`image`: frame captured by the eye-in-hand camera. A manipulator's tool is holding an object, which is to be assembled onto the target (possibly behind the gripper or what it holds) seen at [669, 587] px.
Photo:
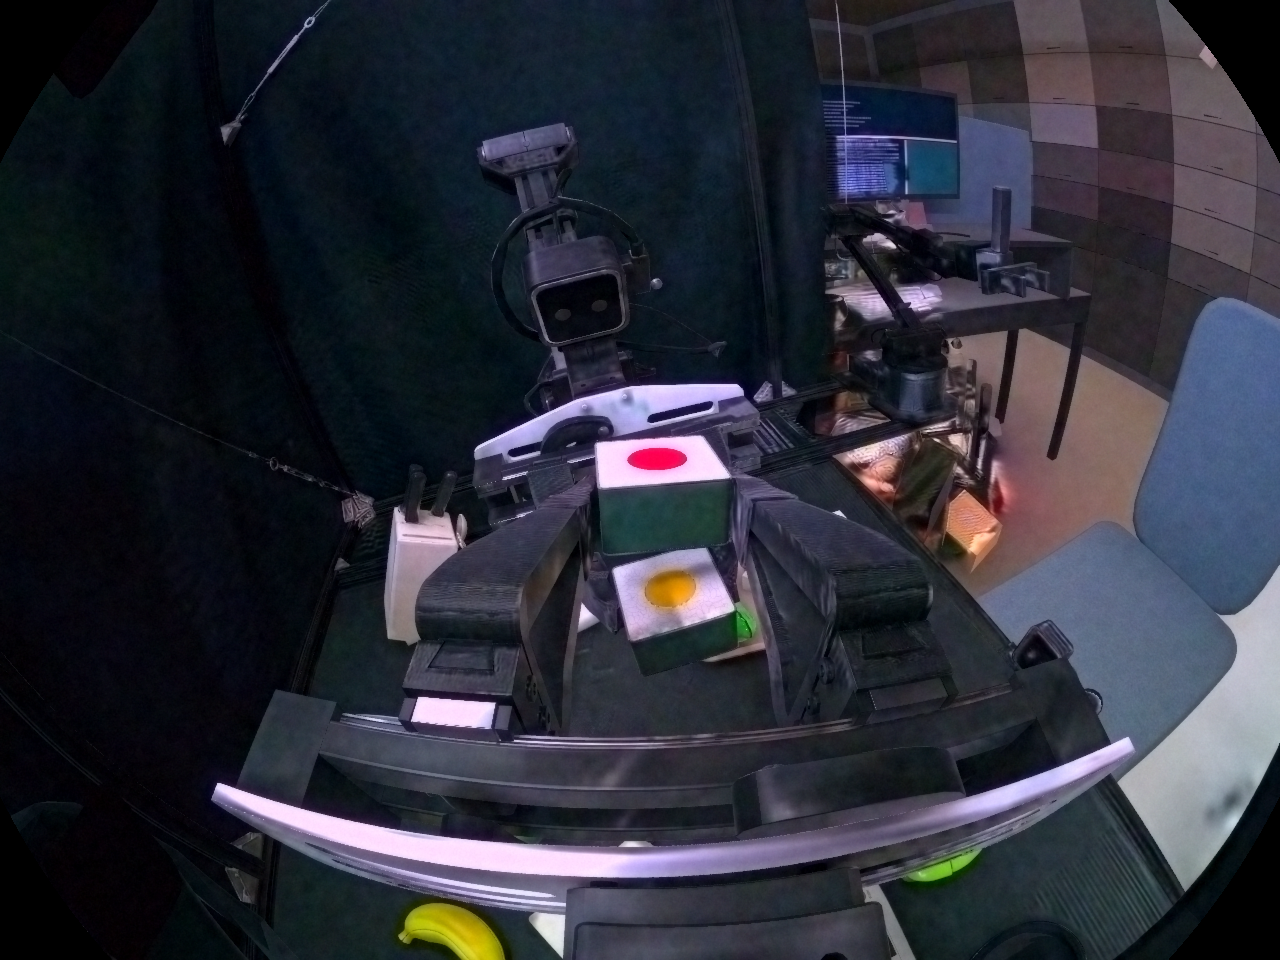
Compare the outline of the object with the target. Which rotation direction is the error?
Clockwise

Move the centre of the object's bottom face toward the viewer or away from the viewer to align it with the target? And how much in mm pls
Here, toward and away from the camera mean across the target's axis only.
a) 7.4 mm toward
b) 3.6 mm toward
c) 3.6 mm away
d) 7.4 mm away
b

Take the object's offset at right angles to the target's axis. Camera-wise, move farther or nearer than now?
Nearer

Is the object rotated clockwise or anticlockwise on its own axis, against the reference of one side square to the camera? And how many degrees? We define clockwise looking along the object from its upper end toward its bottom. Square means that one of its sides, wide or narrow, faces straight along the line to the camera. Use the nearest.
anticlockwise, 7.7°

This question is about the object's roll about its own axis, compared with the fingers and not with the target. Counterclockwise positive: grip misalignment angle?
+6.9°

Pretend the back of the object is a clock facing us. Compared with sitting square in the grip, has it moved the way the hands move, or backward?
It has moved backward, 6.9°.

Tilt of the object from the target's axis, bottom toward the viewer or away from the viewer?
toward

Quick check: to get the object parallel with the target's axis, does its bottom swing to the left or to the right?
right

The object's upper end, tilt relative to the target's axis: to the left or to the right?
right
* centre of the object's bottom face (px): (658, 521)
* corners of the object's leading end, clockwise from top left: (598, 500), (702, 491), (730, 546), (603, 558)
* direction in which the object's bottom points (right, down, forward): [0.03, 0.91, 0.41]
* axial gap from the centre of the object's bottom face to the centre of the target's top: 27.7 mm
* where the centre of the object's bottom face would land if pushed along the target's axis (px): (669, 580)
